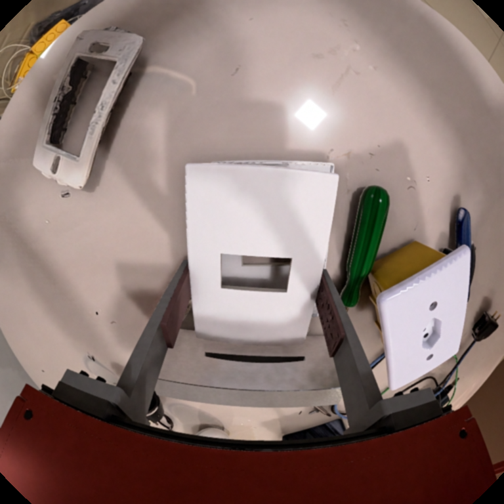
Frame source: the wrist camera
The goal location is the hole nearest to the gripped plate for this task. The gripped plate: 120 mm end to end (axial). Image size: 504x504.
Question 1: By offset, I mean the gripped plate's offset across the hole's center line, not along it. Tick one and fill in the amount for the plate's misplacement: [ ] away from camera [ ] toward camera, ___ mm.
Toward camera, 2.1 mm

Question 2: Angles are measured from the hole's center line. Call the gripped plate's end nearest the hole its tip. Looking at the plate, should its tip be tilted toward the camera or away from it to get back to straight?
toward

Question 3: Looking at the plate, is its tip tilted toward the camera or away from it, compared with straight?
away

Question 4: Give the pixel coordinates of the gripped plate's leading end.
(249, 342)

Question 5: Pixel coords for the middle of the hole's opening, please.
(254, 359)

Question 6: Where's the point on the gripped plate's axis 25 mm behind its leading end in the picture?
(251, 317)

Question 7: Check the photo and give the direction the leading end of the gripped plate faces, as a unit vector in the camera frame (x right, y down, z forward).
[-0.06, 0.91, 0.41]

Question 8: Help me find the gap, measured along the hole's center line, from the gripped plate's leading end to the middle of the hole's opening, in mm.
20.5

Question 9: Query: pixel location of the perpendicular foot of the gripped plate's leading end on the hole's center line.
(256, 341)

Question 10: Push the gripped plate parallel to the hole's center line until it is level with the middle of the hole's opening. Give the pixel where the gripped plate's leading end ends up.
(249, 360)

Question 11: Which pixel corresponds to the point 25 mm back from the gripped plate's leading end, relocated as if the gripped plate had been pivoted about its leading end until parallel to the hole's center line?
(251, 316)
